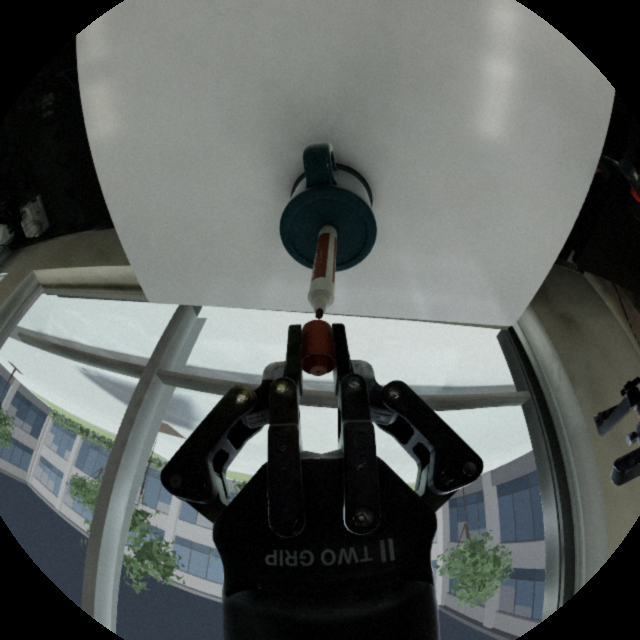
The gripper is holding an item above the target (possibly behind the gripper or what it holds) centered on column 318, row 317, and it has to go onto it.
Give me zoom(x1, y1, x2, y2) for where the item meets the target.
zoom(260, 290, 360, 390)
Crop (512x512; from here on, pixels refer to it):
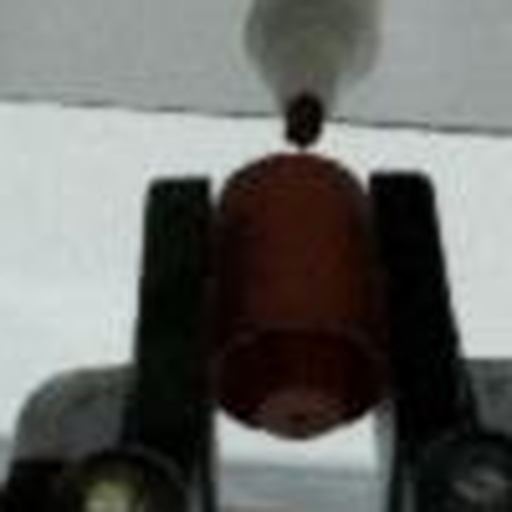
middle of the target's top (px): (301, 139)
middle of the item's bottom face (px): (292, 208)
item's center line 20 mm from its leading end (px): (296, 339)
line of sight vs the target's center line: 46 degrees
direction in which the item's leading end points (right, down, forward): [-0.03, -0.67, 0.74]
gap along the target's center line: 9.8 mm
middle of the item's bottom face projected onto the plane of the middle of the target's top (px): (298, 147)
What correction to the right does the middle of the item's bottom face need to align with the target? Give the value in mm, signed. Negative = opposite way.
+0.2
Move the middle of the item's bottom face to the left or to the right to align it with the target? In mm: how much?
0.2 mm right
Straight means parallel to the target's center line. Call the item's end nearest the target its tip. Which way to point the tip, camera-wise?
Toward the camera.
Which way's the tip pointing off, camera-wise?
Away from the camera.
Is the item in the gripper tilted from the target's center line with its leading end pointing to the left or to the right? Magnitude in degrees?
6 degrees left
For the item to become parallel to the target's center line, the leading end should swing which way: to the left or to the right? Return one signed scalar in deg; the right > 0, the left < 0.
+6
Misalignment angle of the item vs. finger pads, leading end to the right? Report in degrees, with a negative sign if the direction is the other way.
+1
